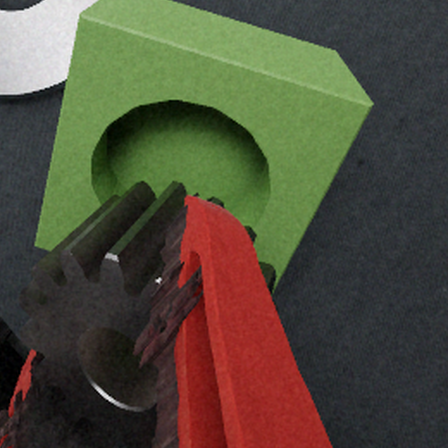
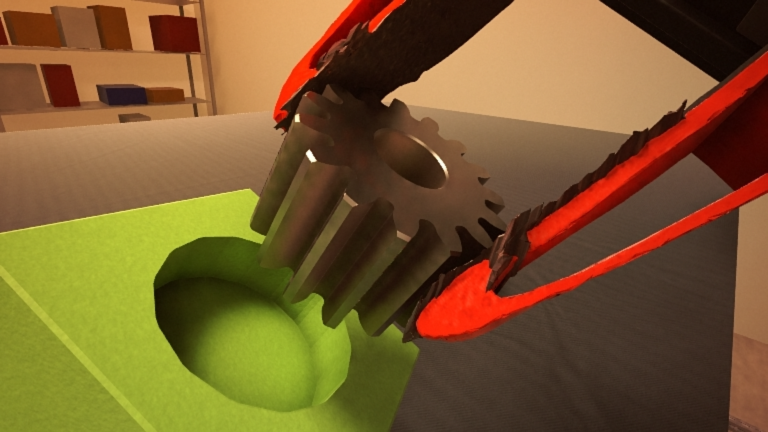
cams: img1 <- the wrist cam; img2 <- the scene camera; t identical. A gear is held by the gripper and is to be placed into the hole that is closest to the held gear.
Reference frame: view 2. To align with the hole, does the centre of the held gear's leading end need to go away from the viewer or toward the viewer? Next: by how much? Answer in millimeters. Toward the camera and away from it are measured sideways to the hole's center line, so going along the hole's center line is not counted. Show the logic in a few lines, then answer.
View 2: leading end at [349, 245], hole at [266, 310]
View 1: leading end at [178, 270], hole at [178, 182]
Let g be the gap along the axis, d the offset away from view 2's camera, and s the offset to the right in view 2
s ≈ 5.0 mm
In view 2 it looks 20.6 mm out along the axis: 0.77 g + 0.64 d - 0.02 s = 20.6
In view 1 it looks 3.8 mm across the axis (right is positive): 1.0 d + 0.04 s = 3.8
Solving: g = 23.9 mm, d = 3.6 mm
Answer: toward, 3.6 mm
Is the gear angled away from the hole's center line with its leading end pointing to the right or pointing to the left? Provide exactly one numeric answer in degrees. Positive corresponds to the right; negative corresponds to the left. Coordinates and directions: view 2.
4
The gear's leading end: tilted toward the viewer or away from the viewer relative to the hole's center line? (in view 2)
away
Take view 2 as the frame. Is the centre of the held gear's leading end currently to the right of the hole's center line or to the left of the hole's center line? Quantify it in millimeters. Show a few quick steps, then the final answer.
Leading end at [349, 245], hole at [266, 310]
Gap along the axis ≈ 23.9 mm
Pushed straight in, it lands at [290, 315]
Its miss has a component of 21.9 px to the right
Scale that way ≈ 4.34 px/mm
Offset = 21.9 / 4.34 = 5.0 mm
Answer: right, 5.0 mm
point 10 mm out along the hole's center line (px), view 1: [173, 207]
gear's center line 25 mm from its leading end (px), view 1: [118, 366]
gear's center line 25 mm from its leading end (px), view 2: [410, 159]
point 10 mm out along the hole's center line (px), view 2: [290, 280]
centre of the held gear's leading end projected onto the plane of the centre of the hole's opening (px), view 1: [189, 200]
